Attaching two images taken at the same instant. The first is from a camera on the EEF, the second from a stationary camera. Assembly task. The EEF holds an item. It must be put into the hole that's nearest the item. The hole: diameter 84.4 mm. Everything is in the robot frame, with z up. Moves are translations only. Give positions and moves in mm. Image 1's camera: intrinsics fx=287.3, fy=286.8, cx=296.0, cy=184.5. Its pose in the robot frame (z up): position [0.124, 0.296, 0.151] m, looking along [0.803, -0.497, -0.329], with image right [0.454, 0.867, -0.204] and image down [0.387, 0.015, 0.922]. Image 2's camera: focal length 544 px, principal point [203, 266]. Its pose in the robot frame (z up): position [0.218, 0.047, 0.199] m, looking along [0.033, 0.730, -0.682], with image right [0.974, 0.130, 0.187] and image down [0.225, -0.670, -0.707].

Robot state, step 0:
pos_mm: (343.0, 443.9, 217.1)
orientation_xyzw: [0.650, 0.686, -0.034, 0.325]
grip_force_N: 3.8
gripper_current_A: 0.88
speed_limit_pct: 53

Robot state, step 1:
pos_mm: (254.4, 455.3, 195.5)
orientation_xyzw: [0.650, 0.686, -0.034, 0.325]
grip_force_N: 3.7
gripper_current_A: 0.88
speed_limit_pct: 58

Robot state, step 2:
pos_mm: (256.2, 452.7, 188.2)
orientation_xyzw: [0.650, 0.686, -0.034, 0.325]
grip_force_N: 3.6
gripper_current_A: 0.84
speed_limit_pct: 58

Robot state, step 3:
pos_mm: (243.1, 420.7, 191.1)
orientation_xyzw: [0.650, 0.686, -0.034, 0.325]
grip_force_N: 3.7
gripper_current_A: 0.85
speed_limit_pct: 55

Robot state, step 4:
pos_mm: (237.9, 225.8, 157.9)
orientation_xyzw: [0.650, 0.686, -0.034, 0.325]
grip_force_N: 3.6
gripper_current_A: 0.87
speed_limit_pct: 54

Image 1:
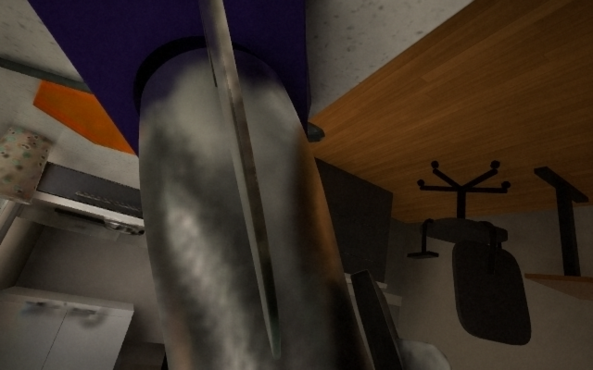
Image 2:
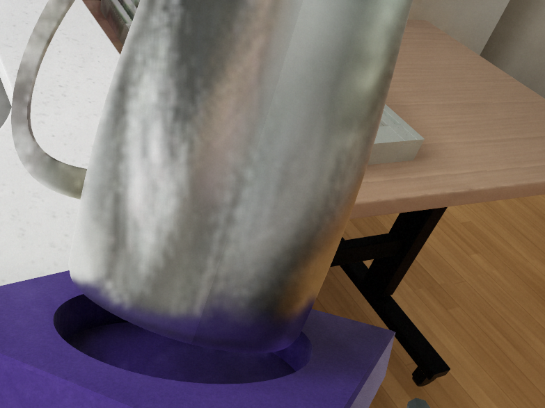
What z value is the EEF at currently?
157.9 mm
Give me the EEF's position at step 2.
(256.2, 452.7, 188.2)
